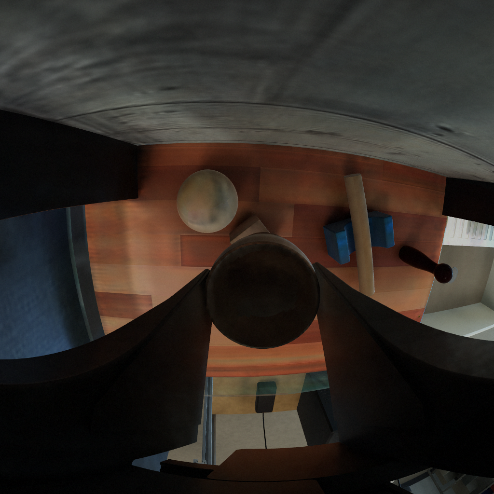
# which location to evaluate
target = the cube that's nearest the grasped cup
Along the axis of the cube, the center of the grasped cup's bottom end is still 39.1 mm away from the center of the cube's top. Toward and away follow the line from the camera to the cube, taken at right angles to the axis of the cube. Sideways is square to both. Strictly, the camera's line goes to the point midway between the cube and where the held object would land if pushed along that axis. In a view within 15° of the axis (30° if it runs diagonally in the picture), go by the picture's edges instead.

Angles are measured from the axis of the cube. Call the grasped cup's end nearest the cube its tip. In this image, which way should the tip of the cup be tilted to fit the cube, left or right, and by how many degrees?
Left, 6 degrees

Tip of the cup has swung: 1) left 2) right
2

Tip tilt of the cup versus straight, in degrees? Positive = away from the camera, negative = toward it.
+9°

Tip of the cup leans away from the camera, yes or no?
Yes

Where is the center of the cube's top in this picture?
(255, 245)

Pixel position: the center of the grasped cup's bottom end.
(263, 265)

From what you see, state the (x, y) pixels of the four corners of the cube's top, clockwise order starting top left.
(229, 241), (259, 219), (281, 248), (252, 270)

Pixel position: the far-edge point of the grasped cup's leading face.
(275, 294)

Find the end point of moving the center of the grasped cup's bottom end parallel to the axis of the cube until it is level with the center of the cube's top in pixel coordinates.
(256, 247)

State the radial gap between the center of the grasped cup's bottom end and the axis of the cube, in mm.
1.5 mm
